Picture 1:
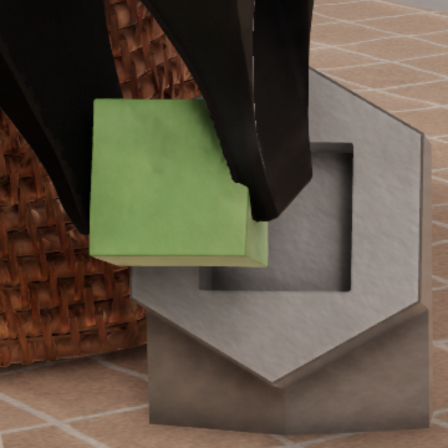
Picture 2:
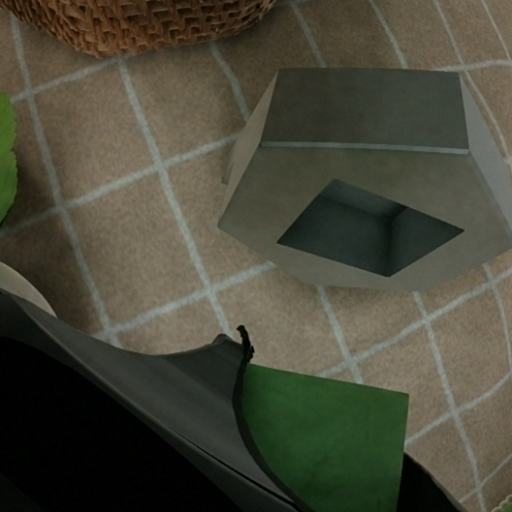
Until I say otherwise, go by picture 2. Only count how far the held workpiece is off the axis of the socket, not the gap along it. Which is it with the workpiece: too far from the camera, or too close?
Too close to the camera, 6.6 mm.

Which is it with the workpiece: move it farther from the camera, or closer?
Move it farther from the camera, 6.6 mm.

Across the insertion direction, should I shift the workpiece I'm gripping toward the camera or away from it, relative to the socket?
I should shift it away from the camera.

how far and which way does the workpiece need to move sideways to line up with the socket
12.0 mm right

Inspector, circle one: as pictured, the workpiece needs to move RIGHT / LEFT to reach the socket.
Right

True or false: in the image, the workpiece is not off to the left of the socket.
False
